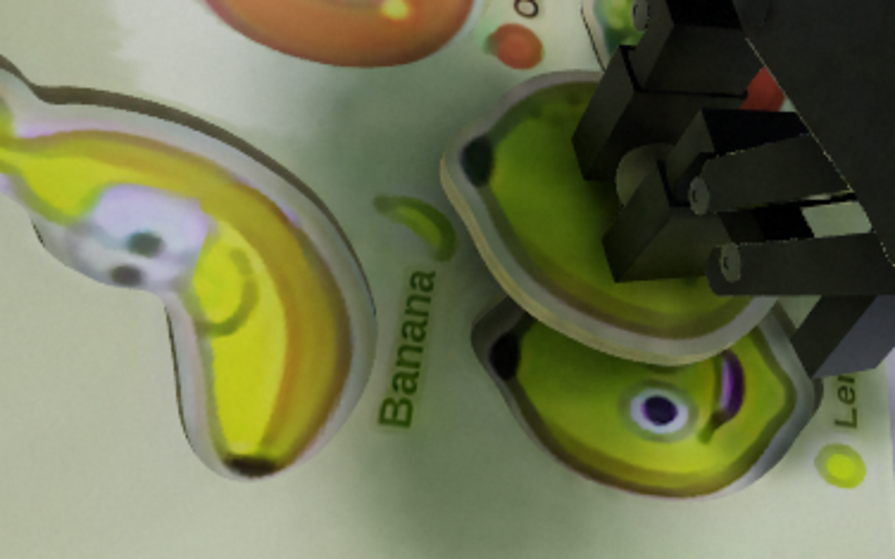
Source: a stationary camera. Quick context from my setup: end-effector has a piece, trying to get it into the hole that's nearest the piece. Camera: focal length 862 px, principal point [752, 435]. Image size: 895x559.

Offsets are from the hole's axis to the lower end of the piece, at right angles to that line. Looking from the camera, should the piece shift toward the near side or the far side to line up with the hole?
Near side

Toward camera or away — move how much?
13.6 mm toward the camera.

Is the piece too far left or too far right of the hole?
left

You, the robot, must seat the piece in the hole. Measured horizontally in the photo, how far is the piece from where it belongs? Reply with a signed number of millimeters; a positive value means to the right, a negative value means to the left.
-13.2 mm

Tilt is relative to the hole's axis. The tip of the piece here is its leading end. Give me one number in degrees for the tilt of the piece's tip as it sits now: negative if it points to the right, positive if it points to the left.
+8.4°

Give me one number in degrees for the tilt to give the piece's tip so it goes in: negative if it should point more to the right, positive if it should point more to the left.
-8.4°

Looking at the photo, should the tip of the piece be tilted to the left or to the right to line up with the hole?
To the right.
